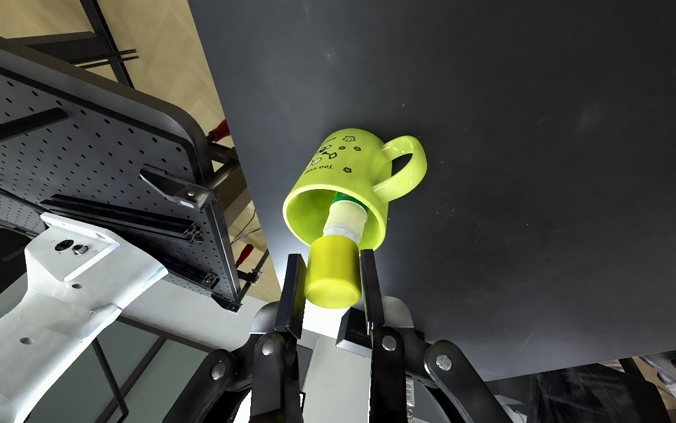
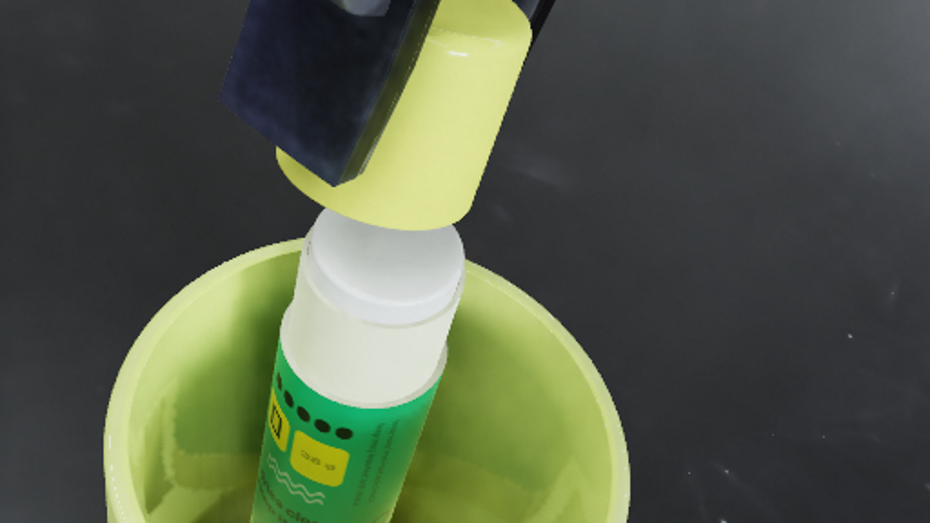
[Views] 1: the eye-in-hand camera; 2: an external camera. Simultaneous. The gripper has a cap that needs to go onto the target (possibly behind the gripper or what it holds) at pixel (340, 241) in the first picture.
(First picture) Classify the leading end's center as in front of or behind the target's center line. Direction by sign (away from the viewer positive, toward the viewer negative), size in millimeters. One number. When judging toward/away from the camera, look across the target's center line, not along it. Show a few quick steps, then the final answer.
The first picture: leading end at x=334, y=251, target at x=340, y=241
The second picture: leading end at x=375, y=172, target at x=389, y=242
Let g be the gap along the axis, d the offset away from the first picture's camera, and s the offset to the right in the first picture
s ≈ -1.7 mm
In the first picture it looks 7.2 mm out along the axis: 0.82 g + 0.58 d = 7.2
In the second picture it looks 9.8 mm out along the axis: 0.69 g - 0.5 d + 0.53 s = 9.8
Solving: g = 12.1 mm, d = -4.7 mm
Final answer: -4.7
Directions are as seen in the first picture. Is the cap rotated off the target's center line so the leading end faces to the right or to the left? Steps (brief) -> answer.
Leading end at x=334, y=251
20 mm back along its center line: x=333, y=280
If it were straight, that would be at x=324, y=280
The difference has a component of 8.0 px to the right
At about 1.81 px/mm, that's 8.0 / 1.81 = 4.4 mm
Its tail end leans asin(4.4 / 20) = 13° that way, so its leading end points to the left
Final answer: Left
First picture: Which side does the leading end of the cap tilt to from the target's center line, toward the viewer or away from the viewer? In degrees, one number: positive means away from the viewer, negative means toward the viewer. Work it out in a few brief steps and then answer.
Leading end at x=334, y=251
20 mm back along its center line: x=333, y=280
If it were straight, that would be at x=324, y=280
The difference has a component of 1.9 px toward the viewer
At about 0.79 px/mm, that's 1.9 / 0.79 = 2.4 mm
Its tail end leans asin(2.4 / 20) = 7° that way, so its leading end points away from the viewer
Final answer: +7
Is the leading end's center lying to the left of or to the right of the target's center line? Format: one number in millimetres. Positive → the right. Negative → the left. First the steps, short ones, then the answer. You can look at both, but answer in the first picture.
Leading end at x=334, y=251, target at x=340, y=241
Gap along the axis ≈ 12.2 mm
Pushed straight on, it lands at x=338, y=236
Its miss has a component of 2.6 px to the left
Scale that way ≈ 1.49 px/mm
Offset = 2.6 / 1.49 = 1.7 mm
Final answer: -1.7
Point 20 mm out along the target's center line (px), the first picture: x=332, y=266
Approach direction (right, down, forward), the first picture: [0.25, -0.69, 0.68]
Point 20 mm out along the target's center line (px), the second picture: x=412, y=150
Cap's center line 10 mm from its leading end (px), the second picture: x=393, y=115
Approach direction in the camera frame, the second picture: [-0.22, 0.66, 0.72]
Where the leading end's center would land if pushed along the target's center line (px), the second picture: x=363, y=226
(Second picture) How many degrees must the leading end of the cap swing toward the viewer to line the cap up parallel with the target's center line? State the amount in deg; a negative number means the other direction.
-14
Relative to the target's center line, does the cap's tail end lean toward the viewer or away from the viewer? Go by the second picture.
Away
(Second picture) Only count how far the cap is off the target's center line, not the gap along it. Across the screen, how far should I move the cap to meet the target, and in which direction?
4.6 mm to the right
